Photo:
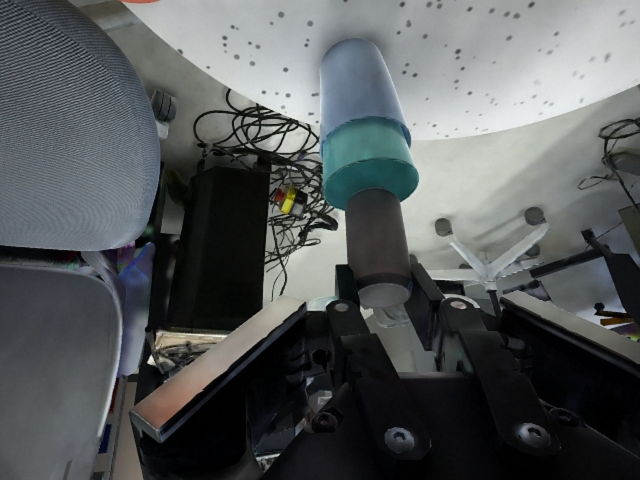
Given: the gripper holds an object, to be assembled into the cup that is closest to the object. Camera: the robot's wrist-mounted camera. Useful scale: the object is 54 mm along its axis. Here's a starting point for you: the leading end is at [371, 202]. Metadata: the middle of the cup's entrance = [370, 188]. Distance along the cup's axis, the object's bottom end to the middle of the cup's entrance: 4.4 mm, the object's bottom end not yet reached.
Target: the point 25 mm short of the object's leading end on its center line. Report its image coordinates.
[376, 242]
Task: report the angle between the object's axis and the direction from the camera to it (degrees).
48
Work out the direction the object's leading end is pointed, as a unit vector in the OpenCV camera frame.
[0.00, -0.80, 0.60]
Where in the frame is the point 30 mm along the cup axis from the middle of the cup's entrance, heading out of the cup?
[379, 241]
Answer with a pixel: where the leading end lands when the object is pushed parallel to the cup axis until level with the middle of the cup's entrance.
[370, 195]
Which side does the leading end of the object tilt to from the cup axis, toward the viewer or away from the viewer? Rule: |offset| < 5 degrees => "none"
Away
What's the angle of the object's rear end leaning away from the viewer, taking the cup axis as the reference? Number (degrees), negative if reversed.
-10
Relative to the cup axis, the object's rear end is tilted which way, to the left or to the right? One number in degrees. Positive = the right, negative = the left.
-2
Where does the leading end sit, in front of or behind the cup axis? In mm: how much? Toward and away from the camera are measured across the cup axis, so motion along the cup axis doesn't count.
6.4 mm behind
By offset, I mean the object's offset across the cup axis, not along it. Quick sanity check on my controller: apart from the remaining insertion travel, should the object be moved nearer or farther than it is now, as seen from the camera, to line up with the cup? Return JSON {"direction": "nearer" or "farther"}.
{"direction": "nearer"}
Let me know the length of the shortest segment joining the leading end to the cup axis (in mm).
6.4
